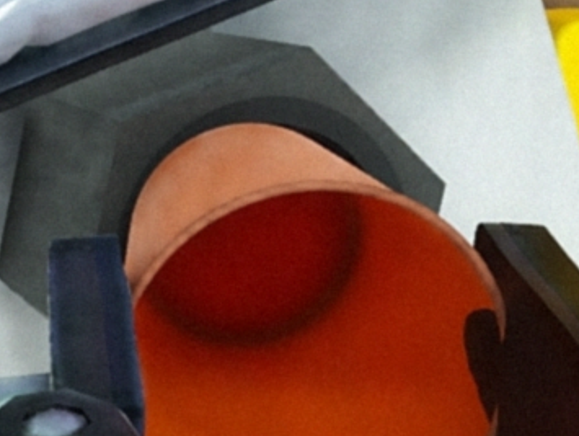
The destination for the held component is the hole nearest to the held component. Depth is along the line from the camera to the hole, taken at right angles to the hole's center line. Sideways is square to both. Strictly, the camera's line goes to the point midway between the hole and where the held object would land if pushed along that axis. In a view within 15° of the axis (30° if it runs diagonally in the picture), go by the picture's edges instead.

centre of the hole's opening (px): (265, 257)
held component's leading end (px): (244, 234)
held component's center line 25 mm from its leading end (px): (273, 294)
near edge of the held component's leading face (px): (142, 183)
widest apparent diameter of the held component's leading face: 232 px
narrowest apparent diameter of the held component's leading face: 218 px
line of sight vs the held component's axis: 18°
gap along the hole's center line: 7 mm
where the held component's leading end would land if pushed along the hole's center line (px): (223, 225)

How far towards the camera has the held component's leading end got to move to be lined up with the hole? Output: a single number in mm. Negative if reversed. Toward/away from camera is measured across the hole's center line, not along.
-8

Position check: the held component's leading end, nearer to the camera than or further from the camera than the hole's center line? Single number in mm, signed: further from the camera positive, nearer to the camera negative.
-8

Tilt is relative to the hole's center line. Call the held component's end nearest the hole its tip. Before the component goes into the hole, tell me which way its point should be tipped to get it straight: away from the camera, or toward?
Toward

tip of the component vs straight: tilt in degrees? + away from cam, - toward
+12°

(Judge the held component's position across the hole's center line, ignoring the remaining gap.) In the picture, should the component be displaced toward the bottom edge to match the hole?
Yes

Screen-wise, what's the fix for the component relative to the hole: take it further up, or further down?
Take it further down on the screen.

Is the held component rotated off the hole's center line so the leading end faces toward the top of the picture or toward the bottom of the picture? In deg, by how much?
up, 12°

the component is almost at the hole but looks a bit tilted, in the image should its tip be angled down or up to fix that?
its tip should be angled down.
